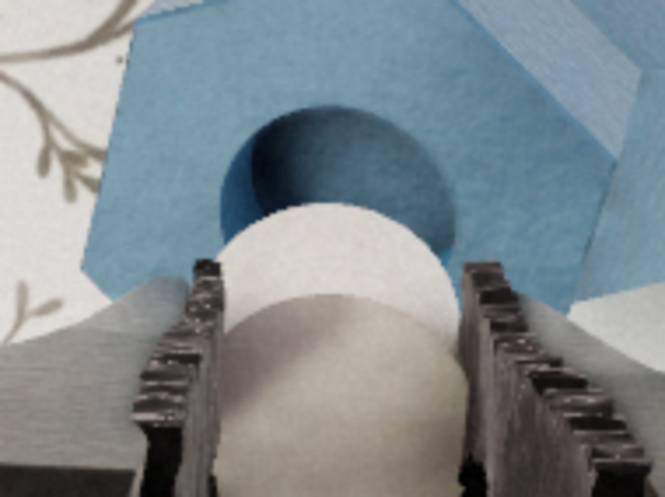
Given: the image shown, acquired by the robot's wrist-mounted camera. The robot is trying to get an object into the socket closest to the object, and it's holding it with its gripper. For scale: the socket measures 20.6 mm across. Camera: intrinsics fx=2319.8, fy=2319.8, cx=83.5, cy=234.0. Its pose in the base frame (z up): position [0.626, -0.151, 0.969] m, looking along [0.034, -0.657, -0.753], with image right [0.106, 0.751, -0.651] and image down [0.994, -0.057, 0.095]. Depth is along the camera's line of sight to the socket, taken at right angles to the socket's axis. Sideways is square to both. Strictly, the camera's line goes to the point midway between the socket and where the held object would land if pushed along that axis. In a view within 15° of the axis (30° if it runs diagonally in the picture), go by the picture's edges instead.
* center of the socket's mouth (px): (335, 220)
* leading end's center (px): (326, 330)
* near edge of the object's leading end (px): (384, 215)
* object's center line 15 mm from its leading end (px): (328, 403)
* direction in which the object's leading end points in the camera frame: [0.09, -0.30, 0.95]
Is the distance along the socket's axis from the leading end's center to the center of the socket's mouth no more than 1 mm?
no
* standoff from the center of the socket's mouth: 28.3 mm
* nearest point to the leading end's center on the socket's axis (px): (263, 348)
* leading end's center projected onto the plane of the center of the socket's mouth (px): (390, 203)
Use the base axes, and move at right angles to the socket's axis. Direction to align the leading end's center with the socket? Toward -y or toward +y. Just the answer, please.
-y
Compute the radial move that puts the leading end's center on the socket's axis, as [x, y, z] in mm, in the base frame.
[1.0, -4.8, 1.6]
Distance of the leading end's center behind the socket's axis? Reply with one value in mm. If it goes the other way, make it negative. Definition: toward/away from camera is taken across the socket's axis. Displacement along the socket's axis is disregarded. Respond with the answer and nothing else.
-3.8
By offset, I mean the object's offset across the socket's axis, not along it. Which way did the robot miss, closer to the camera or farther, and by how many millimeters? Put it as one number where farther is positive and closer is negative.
-3.8 mm
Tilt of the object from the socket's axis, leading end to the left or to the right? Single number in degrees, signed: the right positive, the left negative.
-9
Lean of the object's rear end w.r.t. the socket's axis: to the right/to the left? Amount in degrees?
9° right
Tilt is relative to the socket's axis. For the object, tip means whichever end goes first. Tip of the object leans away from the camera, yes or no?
Yes
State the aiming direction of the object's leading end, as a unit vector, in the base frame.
[-0.25, -0.54, -0.80]
